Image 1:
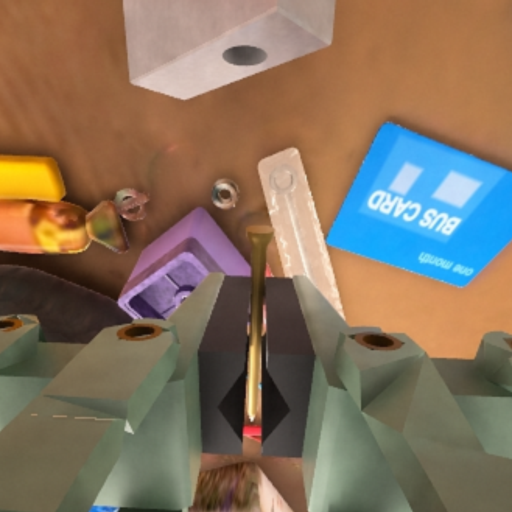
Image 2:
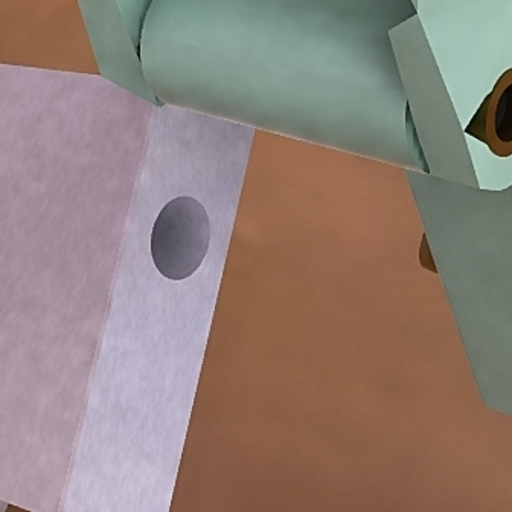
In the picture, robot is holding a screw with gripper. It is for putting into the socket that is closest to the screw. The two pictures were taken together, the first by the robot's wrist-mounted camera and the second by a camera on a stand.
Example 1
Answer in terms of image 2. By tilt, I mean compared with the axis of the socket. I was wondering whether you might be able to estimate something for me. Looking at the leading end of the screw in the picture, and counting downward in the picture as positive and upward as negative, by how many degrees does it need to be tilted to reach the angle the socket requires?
+11.8°
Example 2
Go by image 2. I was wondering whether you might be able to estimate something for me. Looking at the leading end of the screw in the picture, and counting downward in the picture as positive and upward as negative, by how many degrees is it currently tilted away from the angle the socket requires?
-11.8°
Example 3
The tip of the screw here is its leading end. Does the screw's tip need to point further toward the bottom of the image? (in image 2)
Yes
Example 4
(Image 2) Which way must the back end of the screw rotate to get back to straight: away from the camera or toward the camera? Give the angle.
Toward the camera, 10.5°
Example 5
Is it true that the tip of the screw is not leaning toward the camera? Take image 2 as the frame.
No
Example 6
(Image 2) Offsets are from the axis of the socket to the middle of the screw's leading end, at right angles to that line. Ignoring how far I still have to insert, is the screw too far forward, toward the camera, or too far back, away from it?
It's too far back.
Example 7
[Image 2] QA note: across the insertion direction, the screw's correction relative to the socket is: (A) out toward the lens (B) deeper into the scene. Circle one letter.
A
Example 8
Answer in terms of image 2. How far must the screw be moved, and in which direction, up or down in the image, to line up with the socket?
5.3 mm down
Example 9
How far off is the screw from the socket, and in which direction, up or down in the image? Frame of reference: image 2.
5.3 mm up
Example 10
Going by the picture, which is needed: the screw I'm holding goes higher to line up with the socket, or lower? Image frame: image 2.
lower
